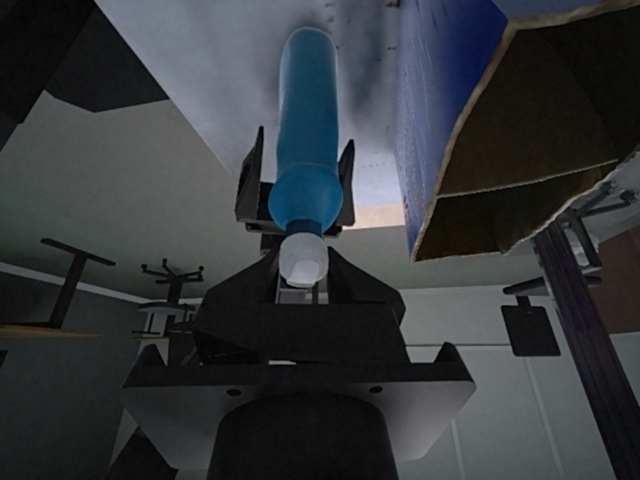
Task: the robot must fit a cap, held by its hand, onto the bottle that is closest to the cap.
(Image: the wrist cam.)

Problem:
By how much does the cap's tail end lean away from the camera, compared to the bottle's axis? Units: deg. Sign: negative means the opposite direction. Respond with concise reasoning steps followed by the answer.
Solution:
If it were straight, the cap would be seen about 69° from end-on
It's seen about 43° from end-on
Its tail end leans 69 - 43 = 26° closer to the camera, so its leading end points farther from the camera
So: -26
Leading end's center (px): (304, 251)
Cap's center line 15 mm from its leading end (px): (303, 267)
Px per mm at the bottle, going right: 1.5
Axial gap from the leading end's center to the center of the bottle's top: 7.6 mm
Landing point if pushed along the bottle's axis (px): (304, 241)
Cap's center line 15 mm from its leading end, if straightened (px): (303, 273)
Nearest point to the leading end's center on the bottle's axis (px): (304, 251)
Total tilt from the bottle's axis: 26°
